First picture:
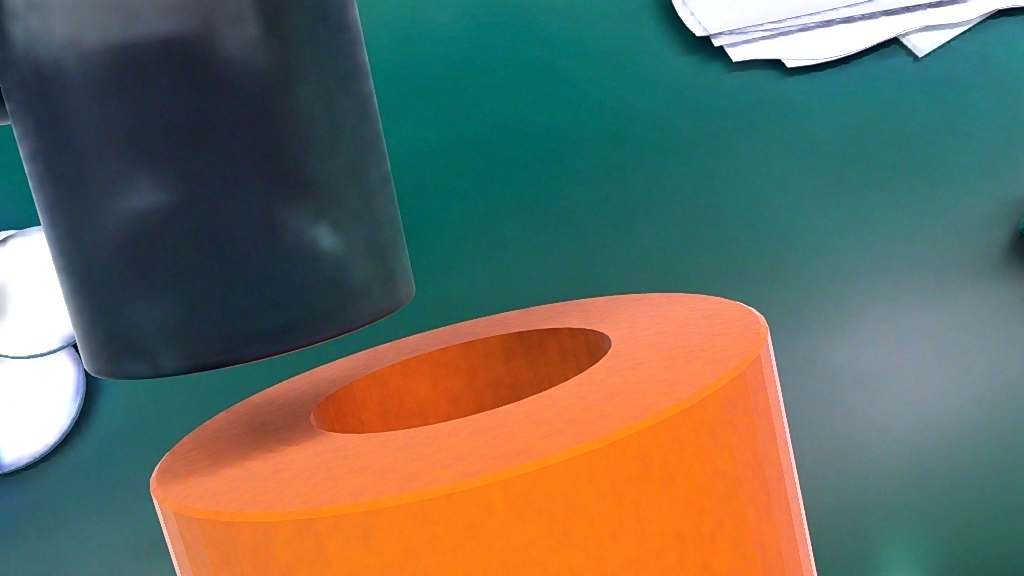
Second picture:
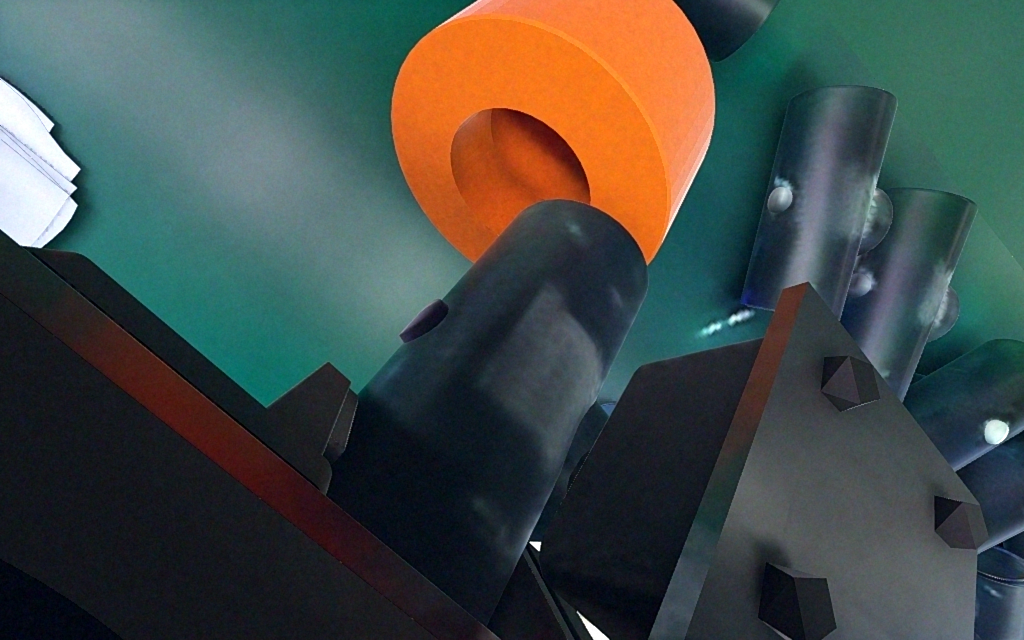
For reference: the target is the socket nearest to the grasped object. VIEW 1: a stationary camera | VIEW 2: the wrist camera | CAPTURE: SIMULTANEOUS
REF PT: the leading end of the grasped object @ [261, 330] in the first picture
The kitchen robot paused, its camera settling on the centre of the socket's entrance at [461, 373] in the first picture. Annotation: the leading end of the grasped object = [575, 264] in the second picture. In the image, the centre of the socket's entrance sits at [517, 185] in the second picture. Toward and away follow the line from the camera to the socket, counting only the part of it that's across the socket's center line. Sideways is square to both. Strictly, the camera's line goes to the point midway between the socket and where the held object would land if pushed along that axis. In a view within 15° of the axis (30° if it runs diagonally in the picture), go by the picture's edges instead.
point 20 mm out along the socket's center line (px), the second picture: [487, 219]
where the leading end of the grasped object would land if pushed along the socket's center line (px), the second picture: [595, 231]
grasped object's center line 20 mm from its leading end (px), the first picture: [228, 198]

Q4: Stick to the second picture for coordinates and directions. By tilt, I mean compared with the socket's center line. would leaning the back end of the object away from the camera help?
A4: yes

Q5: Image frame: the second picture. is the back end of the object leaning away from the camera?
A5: no
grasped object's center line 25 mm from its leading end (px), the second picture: [541, 315]
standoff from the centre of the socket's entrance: 17.4 mm
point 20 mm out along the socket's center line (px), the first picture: [433, 261]
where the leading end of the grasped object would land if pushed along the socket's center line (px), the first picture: [293, 439]

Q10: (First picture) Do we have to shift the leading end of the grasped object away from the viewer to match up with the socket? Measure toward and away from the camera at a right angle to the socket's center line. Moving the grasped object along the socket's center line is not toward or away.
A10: yes

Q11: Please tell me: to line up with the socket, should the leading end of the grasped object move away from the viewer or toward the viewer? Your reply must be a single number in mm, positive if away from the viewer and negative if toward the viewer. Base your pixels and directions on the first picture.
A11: 11.1
